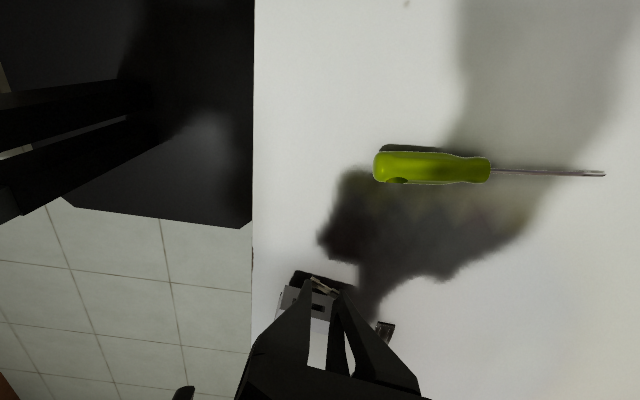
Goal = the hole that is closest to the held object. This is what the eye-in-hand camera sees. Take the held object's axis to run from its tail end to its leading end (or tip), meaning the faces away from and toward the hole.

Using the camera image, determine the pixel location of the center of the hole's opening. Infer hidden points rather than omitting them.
(308, 305)
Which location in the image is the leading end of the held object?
(321, 290)
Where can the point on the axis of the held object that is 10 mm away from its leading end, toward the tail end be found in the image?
(325, 285)
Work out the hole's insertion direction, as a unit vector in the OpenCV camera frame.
[-0.27, 0.64, 0.72]
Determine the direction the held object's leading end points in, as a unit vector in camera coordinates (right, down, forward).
[-0.27, 0.56, 0.78]
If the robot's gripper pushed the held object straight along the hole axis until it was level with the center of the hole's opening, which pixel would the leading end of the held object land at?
(309, 308)
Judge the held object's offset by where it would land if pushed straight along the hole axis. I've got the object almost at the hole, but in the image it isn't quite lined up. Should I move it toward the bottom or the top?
top
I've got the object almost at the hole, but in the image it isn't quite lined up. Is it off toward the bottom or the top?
bottom
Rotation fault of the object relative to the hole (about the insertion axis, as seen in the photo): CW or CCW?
CW
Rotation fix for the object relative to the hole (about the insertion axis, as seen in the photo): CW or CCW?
CCW
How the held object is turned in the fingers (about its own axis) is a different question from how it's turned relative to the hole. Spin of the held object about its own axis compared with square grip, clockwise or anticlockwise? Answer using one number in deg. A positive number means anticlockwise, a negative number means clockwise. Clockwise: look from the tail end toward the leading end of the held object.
-13
